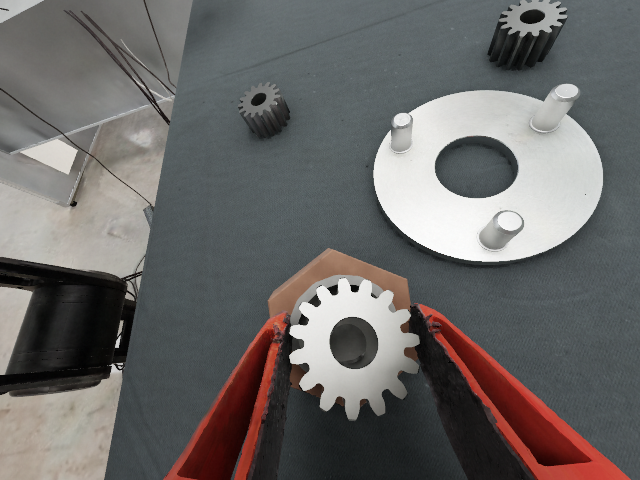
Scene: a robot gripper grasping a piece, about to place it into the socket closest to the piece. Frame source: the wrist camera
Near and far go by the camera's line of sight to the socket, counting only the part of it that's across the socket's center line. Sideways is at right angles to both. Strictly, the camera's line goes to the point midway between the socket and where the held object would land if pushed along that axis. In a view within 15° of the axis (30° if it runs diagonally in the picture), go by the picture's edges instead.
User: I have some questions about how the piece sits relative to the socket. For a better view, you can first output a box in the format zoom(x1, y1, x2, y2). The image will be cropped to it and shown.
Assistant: zoom(260, 230, 450, 420)
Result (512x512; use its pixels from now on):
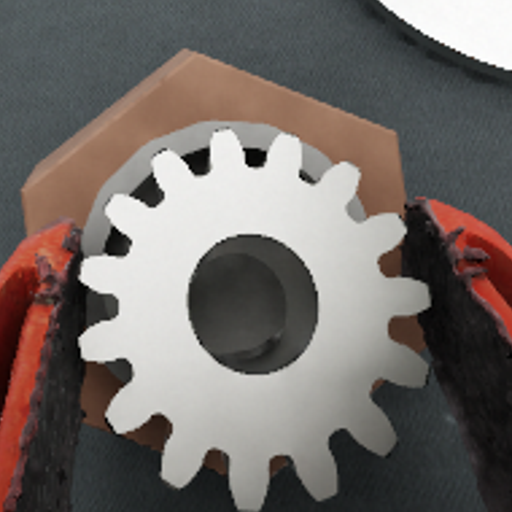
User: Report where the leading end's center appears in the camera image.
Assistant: [237, 304]
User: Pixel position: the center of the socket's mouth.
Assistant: [227, 271]
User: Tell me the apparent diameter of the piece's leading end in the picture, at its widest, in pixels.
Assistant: 302 px
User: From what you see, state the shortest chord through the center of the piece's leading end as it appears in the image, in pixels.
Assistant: 276 px
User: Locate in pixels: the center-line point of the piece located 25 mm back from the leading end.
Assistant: [252, 301]
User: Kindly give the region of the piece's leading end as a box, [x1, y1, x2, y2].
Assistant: [99, 166, 377, 466]
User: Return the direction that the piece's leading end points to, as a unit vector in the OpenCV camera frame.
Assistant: [0.03, 0.38, 0.92]
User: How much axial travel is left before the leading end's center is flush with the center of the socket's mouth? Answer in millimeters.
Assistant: 13.0 mm
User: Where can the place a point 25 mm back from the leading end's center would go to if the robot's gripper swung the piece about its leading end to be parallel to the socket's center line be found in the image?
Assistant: [272, 389]
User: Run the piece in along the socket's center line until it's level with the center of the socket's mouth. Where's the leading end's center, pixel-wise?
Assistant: [224, 275]
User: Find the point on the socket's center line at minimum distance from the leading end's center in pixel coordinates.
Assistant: [240, 300]
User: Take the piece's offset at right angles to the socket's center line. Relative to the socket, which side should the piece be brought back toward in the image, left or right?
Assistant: Right
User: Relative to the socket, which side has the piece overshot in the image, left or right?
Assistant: Left
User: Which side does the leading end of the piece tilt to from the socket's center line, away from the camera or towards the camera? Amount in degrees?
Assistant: Away, 22°
